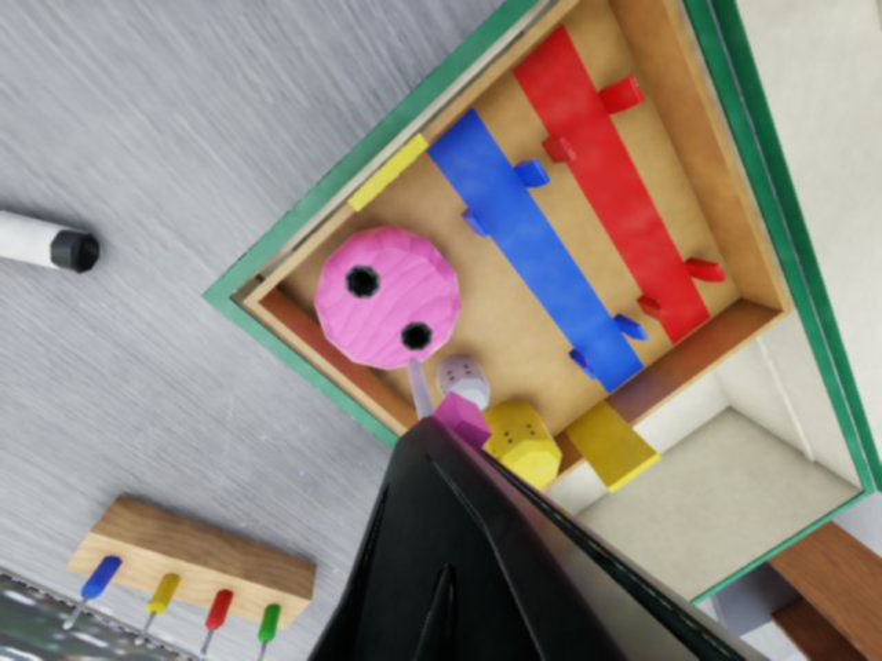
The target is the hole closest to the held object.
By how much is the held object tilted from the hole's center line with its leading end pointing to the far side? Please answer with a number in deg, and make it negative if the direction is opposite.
1
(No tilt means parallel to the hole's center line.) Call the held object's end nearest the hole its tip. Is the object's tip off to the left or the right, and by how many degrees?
The left, 2°
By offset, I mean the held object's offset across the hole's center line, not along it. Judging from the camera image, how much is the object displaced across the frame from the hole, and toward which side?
2.9 mm toward the left
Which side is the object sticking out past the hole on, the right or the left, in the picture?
left
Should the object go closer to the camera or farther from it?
Closer
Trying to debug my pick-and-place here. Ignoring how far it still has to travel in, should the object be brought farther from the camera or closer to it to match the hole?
Closer
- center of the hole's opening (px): (416, 336)
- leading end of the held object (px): (412, 359)
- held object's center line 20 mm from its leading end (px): (421, 393)
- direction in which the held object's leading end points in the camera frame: [-0.19, -0.35, 0.92]
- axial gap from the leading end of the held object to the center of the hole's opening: 8.3 mm
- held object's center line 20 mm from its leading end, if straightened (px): (418, 395)
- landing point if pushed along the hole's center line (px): (409, 347)
